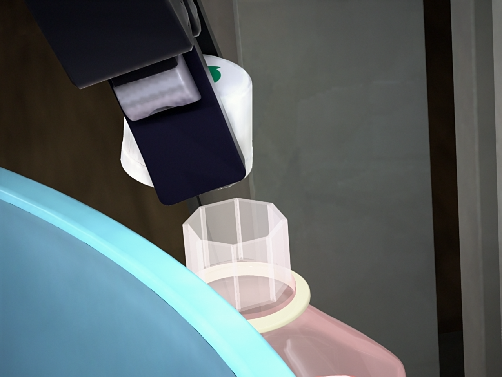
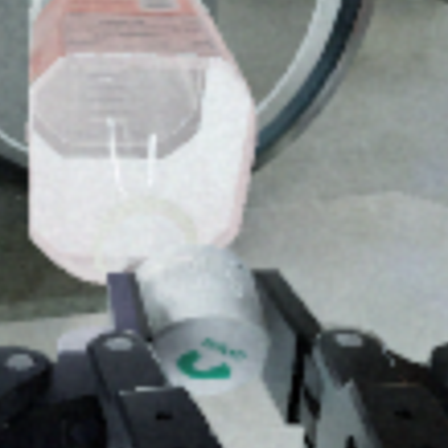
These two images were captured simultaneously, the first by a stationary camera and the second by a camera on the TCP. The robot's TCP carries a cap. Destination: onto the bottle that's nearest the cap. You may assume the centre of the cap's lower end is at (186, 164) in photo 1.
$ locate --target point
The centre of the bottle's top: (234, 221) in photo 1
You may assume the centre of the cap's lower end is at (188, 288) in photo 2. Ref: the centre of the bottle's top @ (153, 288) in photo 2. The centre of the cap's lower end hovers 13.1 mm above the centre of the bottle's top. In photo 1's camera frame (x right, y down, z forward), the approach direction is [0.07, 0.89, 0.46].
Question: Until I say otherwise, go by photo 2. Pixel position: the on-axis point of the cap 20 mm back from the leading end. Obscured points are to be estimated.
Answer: (200, 349)
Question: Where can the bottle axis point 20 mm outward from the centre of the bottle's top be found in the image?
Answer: (161, 337)
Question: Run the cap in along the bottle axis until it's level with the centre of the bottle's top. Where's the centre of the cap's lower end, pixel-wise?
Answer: (181, 257)
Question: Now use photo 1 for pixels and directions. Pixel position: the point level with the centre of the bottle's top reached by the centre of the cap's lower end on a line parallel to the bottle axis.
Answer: (191, 212)
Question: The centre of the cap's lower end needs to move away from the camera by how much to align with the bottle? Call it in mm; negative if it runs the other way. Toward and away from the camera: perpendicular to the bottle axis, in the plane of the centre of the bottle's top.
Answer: -7.1
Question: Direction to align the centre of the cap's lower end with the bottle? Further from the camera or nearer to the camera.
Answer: nearer
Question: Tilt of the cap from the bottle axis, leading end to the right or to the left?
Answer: left
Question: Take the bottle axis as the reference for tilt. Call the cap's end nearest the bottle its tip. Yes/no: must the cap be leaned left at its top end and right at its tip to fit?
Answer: yes
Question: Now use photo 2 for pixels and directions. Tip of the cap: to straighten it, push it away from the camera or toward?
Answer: Away
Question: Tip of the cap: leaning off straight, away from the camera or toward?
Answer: Toward
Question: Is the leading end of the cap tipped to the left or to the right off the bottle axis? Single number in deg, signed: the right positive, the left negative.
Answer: +1
